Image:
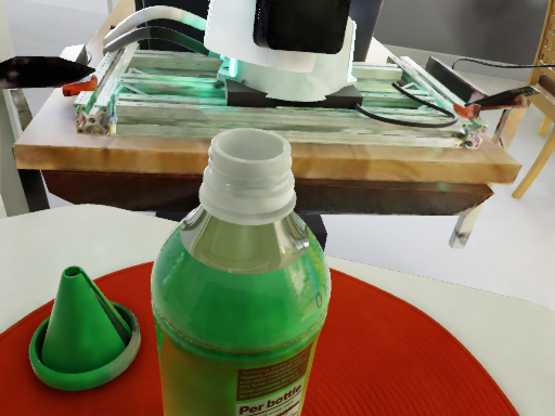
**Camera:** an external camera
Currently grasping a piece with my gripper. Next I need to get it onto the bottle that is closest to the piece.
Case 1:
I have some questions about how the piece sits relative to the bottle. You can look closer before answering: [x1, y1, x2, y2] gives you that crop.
[140, 0, 340, 200]
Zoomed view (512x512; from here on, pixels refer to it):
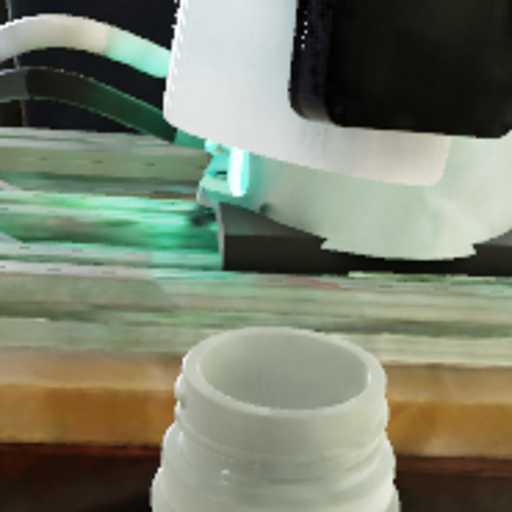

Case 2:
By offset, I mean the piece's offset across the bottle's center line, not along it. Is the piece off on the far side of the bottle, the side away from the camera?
No

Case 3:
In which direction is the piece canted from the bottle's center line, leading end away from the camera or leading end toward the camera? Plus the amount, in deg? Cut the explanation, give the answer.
toward, 11.0°

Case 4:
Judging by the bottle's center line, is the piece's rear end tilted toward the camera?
no
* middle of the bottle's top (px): (284, 368)
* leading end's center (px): (302, 152)
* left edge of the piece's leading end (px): (161, 119)
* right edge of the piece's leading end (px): (439, 183)
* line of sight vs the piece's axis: 85.0°
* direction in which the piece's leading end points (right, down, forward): [-0.22, 0.90, 0.37]
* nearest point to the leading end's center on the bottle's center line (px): (299, 140)
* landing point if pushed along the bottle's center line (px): (286, 383)
